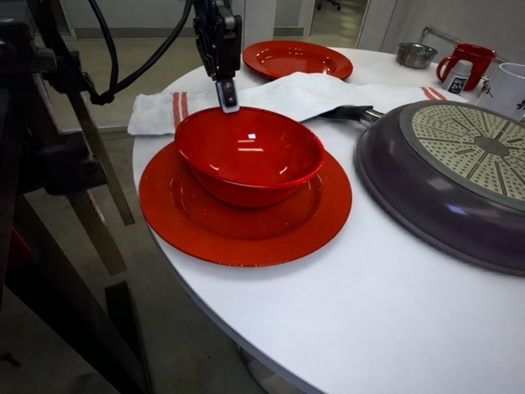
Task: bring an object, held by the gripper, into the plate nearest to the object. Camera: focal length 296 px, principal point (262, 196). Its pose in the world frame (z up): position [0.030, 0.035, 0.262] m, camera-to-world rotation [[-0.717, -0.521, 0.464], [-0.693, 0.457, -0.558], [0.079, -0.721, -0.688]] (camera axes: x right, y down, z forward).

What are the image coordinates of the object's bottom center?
(245, 179)

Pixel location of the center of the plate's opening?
(247, 177)

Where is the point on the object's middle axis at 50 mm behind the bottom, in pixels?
(251, 143)

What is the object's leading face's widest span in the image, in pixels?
82 px

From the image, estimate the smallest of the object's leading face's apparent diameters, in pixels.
50 px

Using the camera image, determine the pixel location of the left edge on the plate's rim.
(146, 171)

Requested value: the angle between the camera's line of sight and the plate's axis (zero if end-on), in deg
50 degrees

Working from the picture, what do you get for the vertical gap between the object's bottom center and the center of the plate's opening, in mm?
4.9 mm

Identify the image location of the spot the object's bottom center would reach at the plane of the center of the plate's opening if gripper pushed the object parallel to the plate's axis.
(245, 182)

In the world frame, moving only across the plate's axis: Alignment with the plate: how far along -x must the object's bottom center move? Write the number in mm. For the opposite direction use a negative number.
-5.8

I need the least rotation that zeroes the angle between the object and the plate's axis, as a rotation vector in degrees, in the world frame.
[-5, 2, 0]

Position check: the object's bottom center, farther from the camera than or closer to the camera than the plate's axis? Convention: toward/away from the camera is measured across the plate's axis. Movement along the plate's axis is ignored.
closer

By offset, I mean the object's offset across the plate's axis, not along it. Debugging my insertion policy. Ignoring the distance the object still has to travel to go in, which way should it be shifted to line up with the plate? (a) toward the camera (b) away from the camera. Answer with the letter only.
b

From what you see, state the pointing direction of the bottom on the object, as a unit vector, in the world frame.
[0.03, 0.09, -1.00]

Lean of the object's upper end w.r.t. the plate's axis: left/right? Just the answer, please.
right

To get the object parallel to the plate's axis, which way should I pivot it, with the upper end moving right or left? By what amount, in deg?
left, 5 degrees

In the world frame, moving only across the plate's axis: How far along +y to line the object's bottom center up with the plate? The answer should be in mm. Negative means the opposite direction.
-8.1

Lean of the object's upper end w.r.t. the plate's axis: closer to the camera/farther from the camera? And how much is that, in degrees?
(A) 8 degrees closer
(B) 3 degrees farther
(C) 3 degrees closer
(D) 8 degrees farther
B
